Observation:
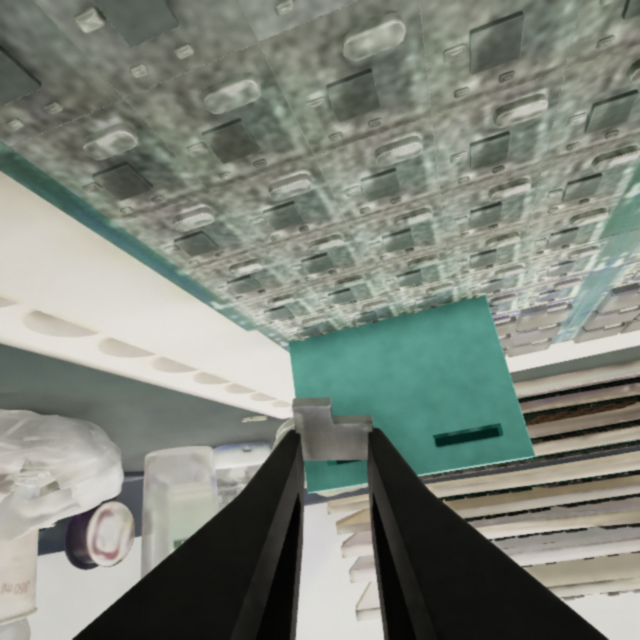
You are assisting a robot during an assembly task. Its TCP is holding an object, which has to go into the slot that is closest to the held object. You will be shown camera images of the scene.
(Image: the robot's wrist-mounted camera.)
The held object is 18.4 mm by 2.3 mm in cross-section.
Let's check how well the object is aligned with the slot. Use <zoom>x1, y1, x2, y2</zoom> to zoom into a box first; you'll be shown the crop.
<zoom>280, 360, 470, 550</zoom>
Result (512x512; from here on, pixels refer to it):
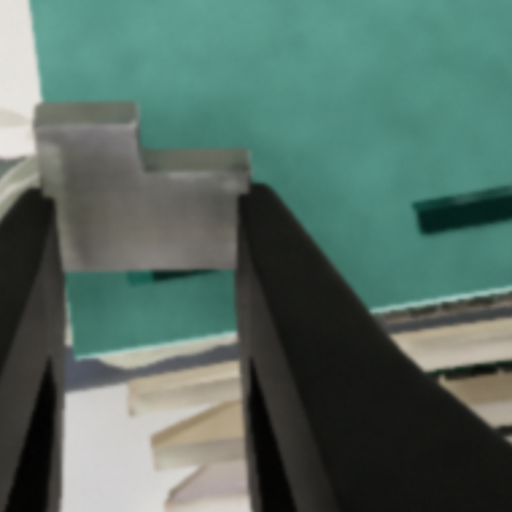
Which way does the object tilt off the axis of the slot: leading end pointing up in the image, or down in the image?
Down
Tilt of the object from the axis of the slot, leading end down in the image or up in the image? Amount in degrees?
Down, 34.3 degrees
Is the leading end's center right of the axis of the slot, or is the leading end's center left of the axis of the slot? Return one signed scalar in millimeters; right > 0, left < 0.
0.4
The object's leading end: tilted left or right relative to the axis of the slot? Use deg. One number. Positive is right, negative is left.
-10.8
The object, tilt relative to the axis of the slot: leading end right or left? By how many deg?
Left, 10.8 degrees
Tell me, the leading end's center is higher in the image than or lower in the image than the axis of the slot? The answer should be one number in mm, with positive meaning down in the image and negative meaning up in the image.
1.7
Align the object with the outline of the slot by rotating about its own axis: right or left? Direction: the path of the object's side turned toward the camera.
Right
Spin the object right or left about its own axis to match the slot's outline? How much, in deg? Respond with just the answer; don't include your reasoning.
Right, 3.8 degrees
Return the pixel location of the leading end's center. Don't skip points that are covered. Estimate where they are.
(149, 261)
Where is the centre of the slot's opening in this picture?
(207, 256)
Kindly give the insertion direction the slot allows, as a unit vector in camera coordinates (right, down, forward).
[0.29, 0.31, 0.91]
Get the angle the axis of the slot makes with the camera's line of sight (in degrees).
12.3 degrees
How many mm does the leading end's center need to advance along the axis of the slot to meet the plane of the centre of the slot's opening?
Unclear when looking along the axis: probably 15 to 30 mm. A look from the side would help.
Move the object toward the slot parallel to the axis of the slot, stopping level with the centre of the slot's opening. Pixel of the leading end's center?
(211, 271)
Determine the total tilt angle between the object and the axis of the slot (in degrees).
36.5 degrees
